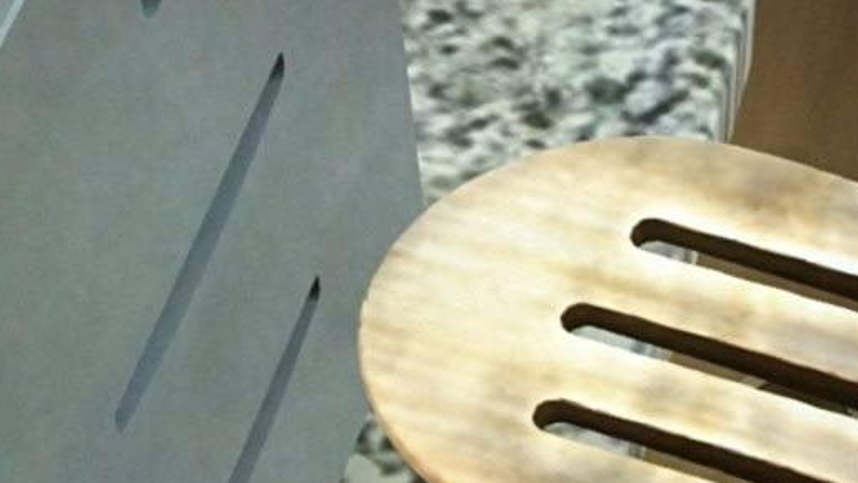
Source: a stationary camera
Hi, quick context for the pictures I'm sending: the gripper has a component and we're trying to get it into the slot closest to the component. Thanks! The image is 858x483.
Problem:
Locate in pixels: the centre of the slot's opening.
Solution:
(205, 243)
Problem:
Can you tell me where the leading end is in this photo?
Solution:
(380, 270)
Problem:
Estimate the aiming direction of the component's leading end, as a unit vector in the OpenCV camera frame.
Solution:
[-0.88, -0.26, 0.41]
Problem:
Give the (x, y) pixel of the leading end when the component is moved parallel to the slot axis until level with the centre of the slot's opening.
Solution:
(193, 233)
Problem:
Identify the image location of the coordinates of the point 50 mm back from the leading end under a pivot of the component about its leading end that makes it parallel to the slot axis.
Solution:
(813, 357)
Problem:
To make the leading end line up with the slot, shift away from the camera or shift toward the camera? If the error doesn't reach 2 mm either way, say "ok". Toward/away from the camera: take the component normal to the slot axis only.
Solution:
away
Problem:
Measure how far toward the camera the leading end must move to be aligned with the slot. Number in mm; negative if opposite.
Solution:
-5
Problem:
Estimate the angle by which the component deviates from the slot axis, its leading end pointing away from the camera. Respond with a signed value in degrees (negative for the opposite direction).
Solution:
+7
